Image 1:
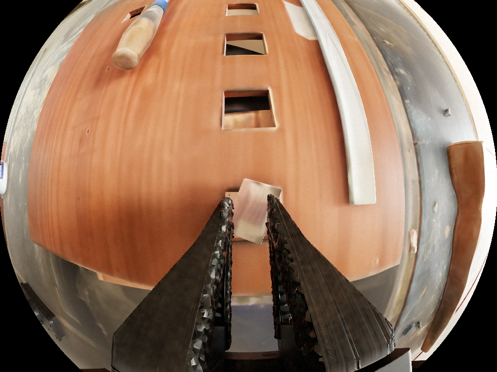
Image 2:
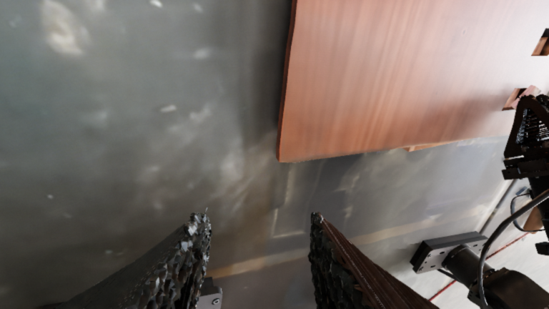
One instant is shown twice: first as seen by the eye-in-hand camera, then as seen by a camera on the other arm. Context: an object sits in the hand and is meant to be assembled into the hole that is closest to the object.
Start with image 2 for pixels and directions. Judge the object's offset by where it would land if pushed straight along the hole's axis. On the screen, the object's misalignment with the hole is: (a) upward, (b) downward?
(a) upward
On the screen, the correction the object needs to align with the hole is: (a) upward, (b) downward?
(b) downward
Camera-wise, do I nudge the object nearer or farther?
farther
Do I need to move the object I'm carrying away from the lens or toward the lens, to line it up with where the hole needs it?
I need to move it away from the lens.
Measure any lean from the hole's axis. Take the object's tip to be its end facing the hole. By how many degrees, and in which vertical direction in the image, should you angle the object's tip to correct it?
7° down
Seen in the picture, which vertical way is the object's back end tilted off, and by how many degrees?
Down, 7°
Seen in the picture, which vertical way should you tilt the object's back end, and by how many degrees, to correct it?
Up, 7°
